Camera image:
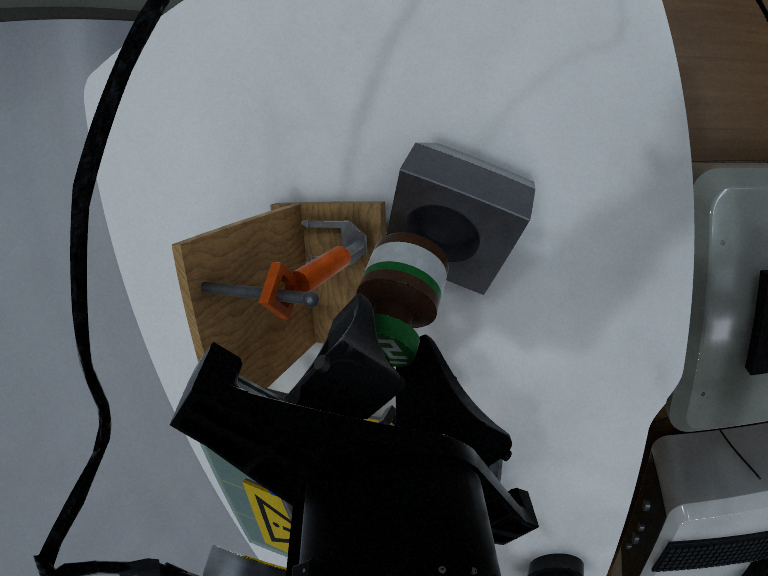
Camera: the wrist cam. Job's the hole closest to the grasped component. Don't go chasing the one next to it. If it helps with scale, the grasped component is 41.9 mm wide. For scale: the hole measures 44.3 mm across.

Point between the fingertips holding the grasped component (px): (382, 333)

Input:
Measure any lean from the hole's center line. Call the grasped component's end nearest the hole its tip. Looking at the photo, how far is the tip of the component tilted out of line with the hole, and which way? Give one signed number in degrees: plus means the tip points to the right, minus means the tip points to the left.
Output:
-4.1°

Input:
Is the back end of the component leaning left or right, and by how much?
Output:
Right, 4.1°

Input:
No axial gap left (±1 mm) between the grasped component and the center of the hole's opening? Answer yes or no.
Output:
No
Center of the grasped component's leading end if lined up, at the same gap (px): (431, 260)

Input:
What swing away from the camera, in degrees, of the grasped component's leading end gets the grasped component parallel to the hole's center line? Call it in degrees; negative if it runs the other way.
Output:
-0.8
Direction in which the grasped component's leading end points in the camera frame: [0.29, -0.79, 0.55]
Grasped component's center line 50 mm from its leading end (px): (385, 336)
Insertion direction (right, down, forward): [0.36, -0.77, 0.53]
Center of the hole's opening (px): (441, 235)
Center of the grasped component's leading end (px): (411, 258)
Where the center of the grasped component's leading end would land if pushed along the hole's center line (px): (422, 233)
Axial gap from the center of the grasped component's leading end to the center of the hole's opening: 20 mm

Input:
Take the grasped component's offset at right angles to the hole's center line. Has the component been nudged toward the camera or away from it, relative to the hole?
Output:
Away from it

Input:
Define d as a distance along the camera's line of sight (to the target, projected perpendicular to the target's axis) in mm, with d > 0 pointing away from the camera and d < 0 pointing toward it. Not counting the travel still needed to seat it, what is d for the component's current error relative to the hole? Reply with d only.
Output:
5
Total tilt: 4.2°
